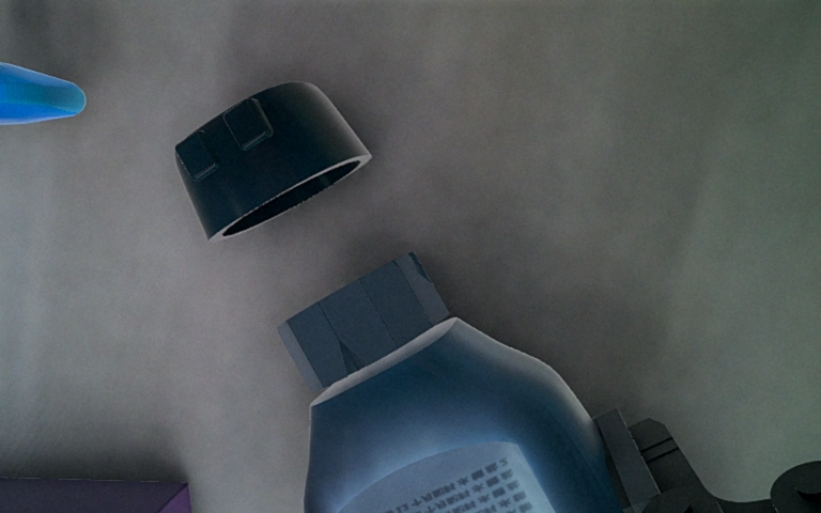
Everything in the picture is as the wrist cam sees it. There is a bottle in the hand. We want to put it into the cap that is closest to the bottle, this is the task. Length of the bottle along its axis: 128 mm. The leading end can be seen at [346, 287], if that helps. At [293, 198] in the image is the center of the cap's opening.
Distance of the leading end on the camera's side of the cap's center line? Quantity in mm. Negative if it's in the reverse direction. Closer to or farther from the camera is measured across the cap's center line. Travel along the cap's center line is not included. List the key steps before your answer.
Leading end at [346, 287], cap at [293, 198]
Gap along the axis ≈ 23.2 mm
Pushed straight in, it lands at [294, 196]
Its miss has a component of 0.9 px toward the camera
Scale that way ≈ 0.49 px/mm
Offset = 0.9 / 0.49 = 1.8 mm
Answer: 1.8
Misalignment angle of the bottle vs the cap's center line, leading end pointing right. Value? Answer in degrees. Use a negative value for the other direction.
1
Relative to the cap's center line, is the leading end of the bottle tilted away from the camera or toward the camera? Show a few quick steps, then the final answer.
If it were straight, the bottle would be seen about 94° from end-on
It's seen about 88° from end-on
Its rear end leans 94 - 88 = 6° toward the camera, so its leading end points away from the camera
Answer: Away
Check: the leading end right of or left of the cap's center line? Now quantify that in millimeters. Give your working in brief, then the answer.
Leading end at [346, 287], cap at [293, 198]
Gap along the axis ≈ 23.2 mm
Pushed straight in, it lands at [294, 196]
Its miss has a component of 2.5 px right
Scale that way ≈ 4.53 px/mm
Offset = 2.5 / 4.53 = 0.6 mm
Answer: Right, 0.6 mm
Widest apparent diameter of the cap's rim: 156 px
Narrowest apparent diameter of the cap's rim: 17 px
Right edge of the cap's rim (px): [360, 162]
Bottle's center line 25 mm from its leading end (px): [400, 386]
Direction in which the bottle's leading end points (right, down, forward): [-0.49, -0.87, 0.04]
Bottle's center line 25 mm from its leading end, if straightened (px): [400, 383]
